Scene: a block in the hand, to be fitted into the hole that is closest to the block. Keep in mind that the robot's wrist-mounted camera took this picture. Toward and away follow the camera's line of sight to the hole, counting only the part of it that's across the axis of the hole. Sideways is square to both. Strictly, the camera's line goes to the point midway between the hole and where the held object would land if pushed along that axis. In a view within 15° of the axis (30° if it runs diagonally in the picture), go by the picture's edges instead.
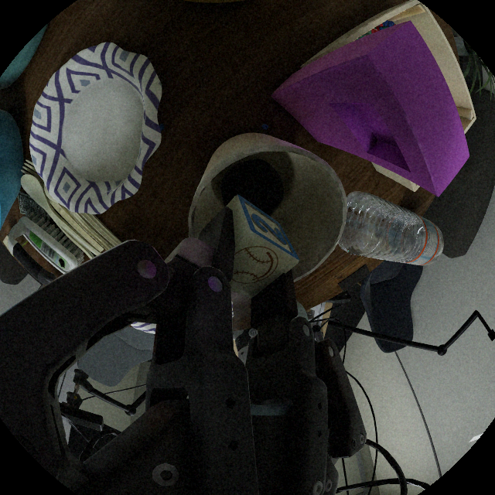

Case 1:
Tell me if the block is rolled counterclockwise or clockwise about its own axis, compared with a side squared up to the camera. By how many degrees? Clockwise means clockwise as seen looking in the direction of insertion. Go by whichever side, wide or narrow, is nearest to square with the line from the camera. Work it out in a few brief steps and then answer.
Across its leading end, its midline runs from (242, 208) to (289, 240)
Square to the camera, that would run from (243, 202) to (292, 249)
So it's rolled about 36° clockwise
=> 36 degrees clockwise

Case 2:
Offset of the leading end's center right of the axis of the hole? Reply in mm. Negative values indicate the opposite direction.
-3.0

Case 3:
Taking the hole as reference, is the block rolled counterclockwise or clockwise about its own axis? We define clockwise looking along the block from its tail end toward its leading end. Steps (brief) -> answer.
Across its leading end, its midline runs from (242, 208) to (289, 240)
Matched to the hole, that would run from (241, 206) to (290, 243)
So it's rolled about 8° clockwise
=> Clockwise

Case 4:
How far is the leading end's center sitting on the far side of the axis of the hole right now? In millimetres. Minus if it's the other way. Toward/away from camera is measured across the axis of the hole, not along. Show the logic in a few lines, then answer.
Leading end at (268, 225), hole at (369, 133)
Gap along the axis ≈ 63.1 mm
Pushed straight in, it lands at (368, 124)
Its miss has a component of 5.8 px towards the camera
Scale that way ≈ 0.84 px/mm
Offset = 5.8 / 0.84 = 6.9 mm
=> -6.9

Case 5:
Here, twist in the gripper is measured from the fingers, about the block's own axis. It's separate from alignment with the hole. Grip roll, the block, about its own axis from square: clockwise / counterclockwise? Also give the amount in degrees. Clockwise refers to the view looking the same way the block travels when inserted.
8 degrees clockwise
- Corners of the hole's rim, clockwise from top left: (328, 103), (371, 101), (410, 172), (367, 153)
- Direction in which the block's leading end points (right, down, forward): [0.64, -0.65, -0.40]
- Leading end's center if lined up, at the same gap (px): (275, 227)
